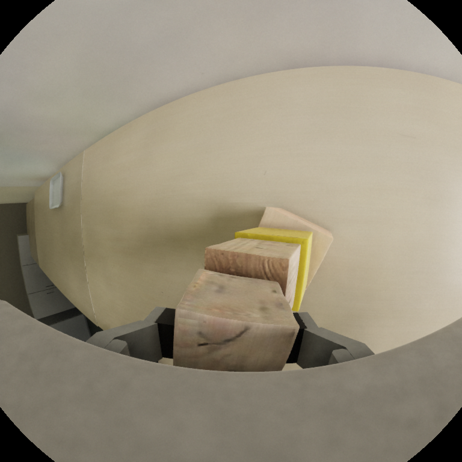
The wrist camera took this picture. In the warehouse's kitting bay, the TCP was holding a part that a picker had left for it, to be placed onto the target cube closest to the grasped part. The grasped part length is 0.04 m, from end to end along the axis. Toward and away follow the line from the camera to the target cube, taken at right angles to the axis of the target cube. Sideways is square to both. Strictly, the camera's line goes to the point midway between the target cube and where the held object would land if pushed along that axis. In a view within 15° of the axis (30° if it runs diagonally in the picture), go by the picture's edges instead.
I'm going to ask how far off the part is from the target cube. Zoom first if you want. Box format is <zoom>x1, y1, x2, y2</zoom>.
<zoom>140, 200, 330, 390</zoom>
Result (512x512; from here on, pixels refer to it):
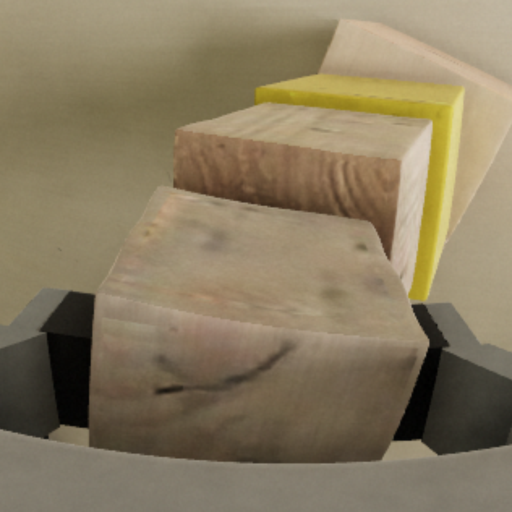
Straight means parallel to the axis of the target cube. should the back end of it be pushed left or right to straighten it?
left
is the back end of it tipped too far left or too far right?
right
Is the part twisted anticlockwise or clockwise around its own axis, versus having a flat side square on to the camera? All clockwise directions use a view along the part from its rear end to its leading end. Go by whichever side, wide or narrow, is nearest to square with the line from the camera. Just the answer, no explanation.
clockwise
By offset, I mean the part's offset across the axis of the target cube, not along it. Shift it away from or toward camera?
Toward
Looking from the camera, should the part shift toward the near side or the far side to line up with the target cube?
Near side
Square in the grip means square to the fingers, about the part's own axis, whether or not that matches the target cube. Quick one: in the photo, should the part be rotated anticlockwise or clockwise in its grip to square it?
It should be rotated anticlockwise in its grip.
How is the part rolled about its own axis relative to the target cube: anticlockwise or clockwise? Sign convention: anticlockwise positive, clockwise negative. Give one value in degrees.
-7.8
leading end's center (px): (247, 297)
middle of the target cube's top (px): (271, 257)
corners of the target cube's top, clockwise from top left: (172, 126), (403, 158), (371, 381), (172, 325)
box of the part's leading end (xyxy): [137, 183, 372, 386]
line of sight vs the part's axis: 30.3 degrees
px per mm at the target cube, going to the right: 4.7
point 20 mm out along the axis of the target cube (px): (226, 297)
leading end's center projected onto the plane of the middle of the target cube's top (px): (272, 273)
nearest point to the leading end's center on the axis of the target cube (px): (247, 279)
